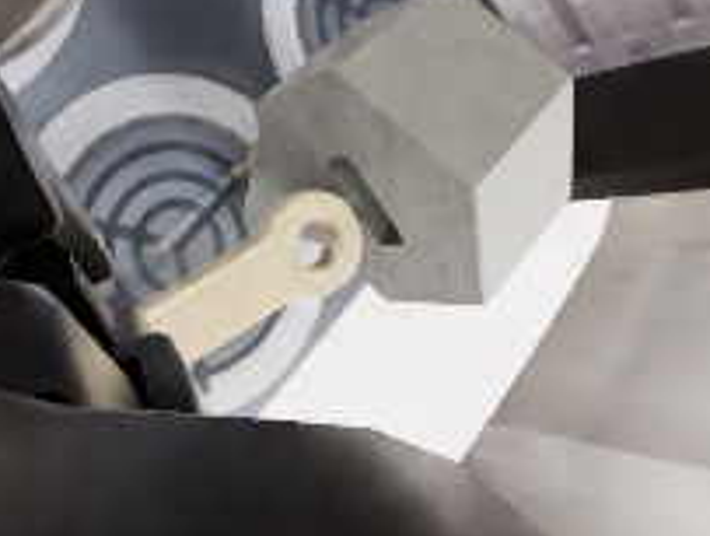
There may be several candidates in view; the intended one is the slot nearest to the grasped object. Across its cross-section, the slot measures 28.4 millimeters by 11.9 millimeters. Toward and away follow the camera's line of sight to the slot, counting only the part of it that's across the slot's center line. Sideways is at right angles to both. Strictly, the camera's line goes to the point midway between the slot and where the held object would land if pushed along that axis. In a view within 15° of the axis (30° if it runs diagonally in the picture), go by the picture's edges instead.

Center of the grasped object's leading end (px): (350, 220)
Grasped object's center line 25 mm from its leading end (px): (276, 264)
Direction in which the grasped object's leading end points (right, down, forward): [0.81, -0.48, 0.35]
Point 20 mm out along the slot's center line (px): (315, 251)
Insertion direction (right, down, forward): [0.68, -0.64, 0.36]
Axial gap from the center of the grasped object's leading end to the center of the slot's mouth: 0.002 m
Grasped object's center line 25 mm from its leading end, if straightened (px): (288, 280)
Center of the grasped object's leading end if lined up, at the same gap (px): (361, 206)
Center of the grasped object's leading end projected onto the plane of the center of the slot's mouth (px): (353, 216)
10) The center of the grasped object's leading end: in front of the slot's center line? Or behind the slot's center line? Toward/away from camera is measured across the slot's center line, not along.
Behind
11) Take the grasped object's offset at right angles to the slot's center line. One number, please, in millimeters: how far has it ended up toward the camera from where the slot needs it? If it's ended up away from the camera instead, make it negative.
-10 mm
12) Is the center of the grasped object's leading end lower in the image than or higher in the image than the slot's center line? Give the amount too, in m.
0.001 m lower
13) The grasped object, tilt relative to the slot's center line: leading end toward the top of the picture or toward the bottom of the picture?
Down
